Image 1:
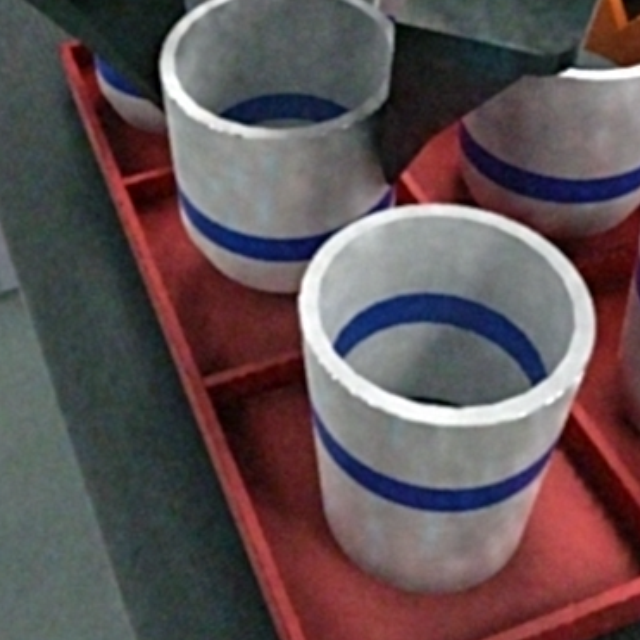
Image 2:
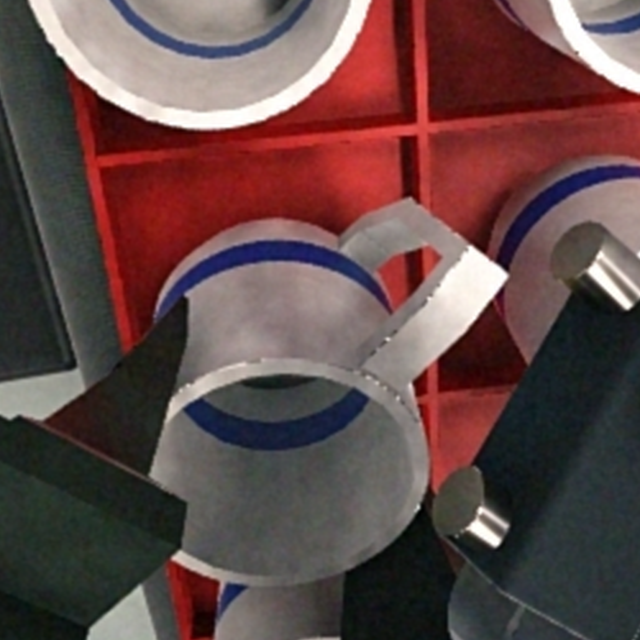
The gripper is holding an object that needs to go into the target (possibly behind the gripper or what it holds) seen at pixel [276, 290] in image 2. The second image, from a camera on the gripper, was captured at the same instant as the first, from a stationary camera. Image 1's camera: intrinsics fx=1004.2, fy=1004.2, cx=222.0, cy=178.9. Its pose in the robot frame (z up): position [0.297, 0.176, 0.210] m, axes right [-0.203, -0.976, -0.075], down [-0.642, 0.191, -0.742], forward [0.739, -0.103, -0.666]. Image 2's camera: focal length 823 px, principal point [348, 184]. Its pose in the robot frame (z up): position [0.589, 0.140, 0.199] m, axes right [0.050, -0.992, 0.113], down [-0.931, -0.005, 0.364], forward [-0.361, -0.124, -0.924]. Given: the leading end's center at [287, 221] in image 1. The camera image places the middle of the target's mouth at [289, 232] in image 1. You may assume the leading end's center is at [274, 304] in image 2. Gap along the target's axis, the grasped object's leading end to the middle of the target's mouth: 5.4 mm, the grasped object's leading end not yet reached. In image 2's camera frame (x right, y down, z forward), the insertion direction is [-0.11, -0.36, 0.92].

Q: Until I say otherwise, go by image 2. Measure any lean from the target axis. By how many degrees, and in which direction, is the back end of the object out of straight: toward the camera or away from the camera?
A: 4°, away from the camera

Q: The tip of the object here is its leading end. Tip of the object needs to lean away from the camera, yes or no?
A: Yes

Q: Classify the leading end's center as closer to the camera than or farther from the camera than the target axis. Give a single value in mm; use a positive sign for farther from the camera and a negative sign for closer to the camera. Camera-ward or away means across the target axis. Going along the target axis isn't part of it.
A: +0.8

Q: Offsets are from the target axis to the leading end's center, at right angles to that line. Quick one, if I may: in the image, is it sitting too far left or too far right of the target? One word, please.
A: left
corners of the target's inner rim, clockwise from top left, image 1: [123, 184], [359, 119], [482, 289], [200, 379]
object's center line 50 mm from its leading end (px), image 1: [282, 80]
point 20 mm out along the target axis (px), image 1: [287, 178]
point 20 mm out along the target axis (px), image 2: [279, 332]
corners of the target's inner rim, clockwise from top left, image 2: [98, 166], [418, 134], [428, 395], [149, 431]
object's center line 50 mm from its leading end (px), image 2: [279, 450]
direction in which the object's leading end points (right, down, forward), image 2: [-0.10, -0.43, 0.90]
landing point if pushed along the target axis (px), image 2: [273, 293]
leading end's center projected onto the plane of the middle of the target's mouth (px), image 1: [288, 235]

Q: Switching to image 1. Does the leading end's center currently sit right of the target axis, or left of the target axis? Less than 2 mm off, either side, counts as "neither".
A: neither
